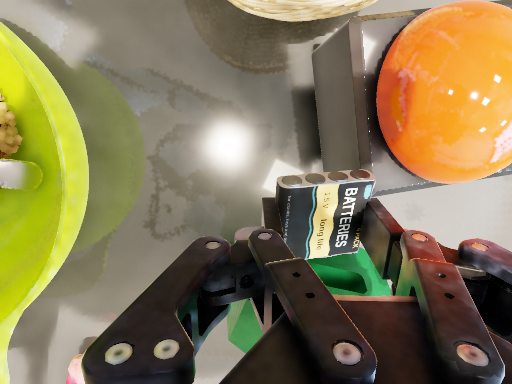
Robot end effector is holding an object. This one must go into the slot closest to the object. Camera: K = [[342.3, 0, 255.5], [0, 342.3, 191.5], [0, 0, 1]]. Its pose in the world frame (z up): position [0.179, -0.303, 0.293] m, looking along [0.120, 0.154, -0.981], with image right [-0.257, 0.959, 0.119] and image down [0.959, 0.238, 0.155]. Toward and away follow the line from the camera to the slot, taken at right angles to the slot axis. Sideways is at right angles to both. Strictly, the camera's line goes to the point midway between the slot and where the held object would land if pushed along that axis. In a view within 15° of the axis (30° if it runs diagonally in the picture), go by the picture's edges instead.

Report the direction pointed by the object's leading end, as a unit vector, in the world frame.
[0.89, 0.26, -0.37]

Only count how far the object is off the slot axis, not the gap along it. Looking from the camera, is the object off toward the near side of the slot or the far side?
Far side

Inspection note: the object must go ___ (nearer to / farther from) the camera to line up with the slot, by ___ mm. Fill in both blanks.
Nearer to, 4 mm

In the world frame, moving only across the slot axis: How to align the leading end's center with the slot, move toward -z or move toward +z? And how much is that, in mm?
+z, 7 mm

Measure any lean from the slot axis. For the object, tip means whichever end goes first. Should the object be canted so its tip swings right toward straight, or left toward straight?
Left

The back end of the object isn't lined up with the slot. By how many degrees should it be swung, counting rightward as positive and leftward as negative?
+16°

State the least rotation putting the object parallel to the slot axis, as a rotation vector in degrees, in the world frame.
[-7, 6, -13]

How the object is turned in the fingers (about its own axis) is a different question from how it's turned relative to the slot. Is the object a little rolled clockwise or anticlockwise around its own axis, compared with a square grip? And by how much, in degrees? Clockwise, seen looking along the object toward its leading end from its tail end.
anticlockwise, 13°

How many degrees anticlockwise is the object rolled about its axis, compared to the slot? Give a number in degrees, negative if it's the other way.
13

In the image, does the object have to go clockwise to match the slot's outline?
Yes.
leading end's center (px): (315, 251)
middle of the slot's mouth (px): (322, 274)
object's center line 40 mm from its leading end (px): (326, 182)
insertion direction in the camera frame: [-0.28, 0.77, 0.57]
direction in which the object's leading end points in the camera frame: [-0.03, 0.86, 0.51]
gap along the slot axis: 7 mm
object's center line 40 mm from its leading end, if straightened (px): (350, 190)
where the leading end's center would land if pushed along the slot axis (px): (310, 261)
